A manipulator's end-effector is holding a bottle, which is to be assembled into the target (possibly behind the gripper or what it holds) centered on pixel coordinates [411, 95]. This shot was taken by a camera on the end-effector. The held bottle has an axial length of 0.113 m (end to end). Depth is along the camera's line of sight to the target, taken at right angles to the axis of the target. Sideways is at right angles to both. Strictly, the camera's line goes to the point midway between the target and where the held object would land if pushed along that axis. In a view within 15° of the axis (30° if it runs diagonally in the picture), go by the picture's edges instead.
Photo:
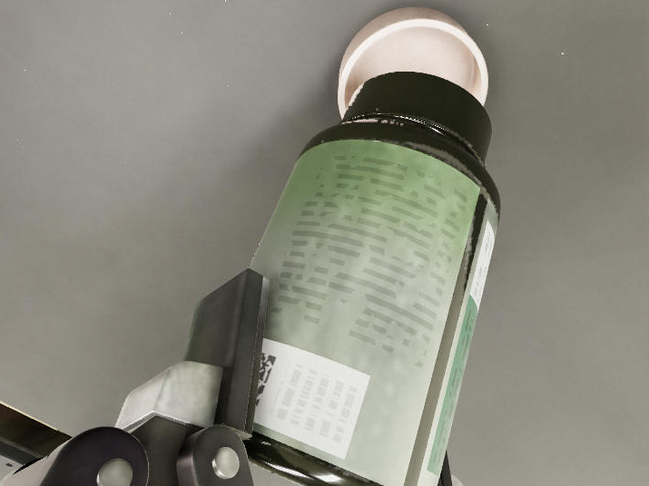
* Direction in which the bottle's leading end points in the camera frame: [0.36, -0.85, 0.39]
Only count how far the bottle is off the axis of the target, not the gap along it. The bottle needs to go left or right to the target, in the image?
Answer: Right
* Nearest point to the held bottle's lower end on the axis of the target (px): (418, 118)
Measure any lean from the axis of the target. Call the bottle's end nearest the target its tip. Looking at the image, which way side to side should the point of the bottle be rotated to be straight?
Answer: Left
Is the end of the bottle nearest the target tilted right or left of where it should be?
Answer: right
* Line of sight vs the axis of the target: 25°
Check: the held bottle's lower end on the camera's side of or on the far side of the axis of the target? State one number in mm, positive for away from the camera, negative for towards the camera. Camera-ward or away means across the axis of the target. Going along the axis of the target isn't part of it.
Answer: +1.9
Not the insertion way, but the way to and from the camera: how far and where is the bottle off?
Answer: 1.9 mm too far from the camera
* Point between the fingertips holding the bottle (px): (325, 328)
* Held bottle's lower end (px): (417, 124)
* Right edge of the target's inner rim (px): (480, 71)
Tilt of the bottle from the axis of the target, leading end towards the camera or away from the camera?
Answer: Towards
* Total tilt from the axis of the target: 31°
